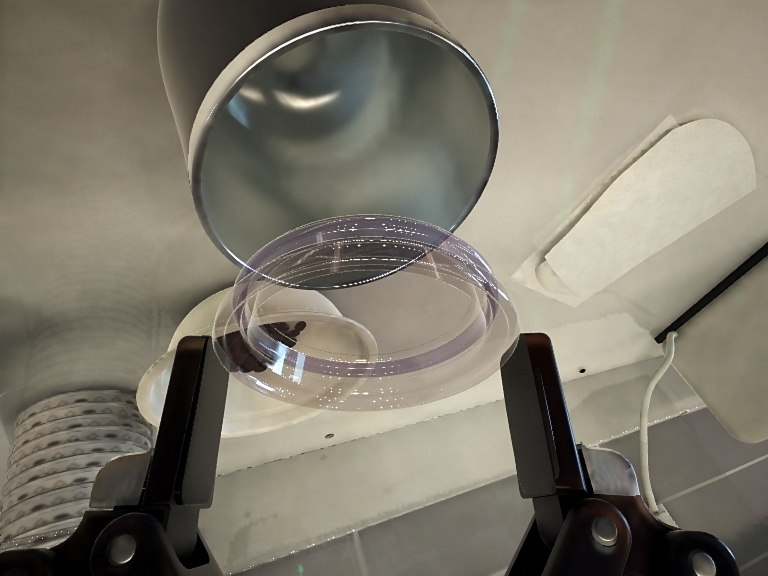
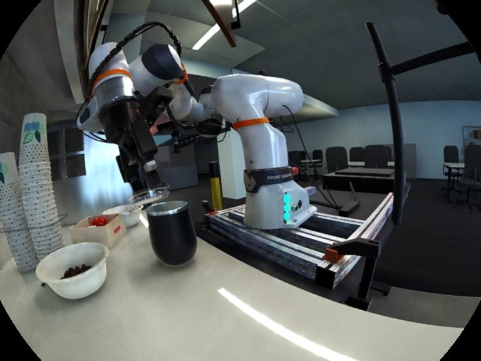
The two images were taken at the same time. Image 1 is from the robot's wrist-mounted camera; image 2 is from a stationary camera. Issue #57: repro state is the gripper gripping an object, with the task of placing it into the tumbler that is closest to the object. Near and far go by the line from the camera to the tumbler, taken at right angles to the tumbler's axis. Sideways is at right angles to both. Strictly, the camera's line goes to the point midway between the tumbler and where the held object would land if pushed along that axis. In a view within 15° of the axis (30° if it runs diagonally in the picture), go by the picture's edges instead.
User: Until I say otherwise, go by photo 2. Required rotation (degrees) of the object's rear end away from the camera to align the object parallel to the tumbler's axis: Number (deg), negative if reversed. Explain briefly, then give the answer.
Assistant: If it were straight, the object would be seen about 80° from end-on
It's seen about 95° from end-on
Its rear end leans 95 - 80 = 15° away from the camera, so its leading end points towards the camera
Answer: -15
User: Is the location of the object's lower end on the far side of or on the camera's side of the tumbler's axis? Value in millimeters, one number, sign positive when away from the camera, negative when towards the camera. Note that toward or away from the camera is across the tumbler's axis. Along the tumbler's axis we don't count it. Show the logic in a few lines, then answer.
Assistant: Photo 2: leading end at (151,201), tumbler at (166,205)
Photo 1: leading end at (367,302), tumbler at (359,190)
Let g be the gap along the axis, d the offset away from photo 2's camera, and s the offset to the right in photo 2
s ≈ -26.8 mm
In photo 2 it looks 12.4 mm out along the axis: 0.98 g + 0.21 d + 0.01 s = 12.4
In photo 1 it looks -11.8 mm across the axis (right is positive): -0.72 d + 0.69 s = -11.8
Solving: g = 14.9 mm, d = -9.3 mm
Answer: -9.3
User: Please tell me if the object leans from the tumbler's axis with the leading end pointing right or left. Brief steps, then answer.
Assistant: Leading end at (151,201)
10 mm back along its center line: (149,195)
If it were straight, that would be at (150,195)
The difference has a component of 0.7 px left
At about 0.56 px/mm, that's 0.7 / 0.56 = 1.2 mm
Its rear end leans asin(1.2 / 10) = 7° that way, so its leading end points right
Answer: right
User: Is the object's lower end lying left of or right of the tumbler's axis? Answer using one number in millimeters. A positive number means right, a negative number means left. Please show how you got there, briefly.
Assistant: Leading end at (151,201), tumbler at (166,205)
Gap along the axis ≈ 14.9 mm
Pushed straight in, it lands at (152,209)
Its miss has a component of 14.7 px left
Scale that way ≈ 0.55 px/mm
Offset = 14.7 / 0.55 = 26.7 mm
Answer: -26.7
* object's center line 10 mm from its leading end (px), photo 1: (368,332)
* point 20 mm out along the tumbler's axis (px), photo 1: (385,244)
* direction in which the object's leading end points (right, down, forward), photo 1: [-0.05, -0.80, 0.60]
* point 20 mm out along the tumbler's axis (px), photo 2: (165,195)
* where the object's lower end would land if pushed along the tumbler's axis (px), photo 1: (352,265)
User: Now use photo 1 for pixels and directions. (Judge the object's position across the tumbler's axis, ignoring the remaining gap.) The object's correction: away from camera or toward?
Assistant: Toward the camera.
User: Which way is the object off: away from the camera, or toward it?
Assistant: away
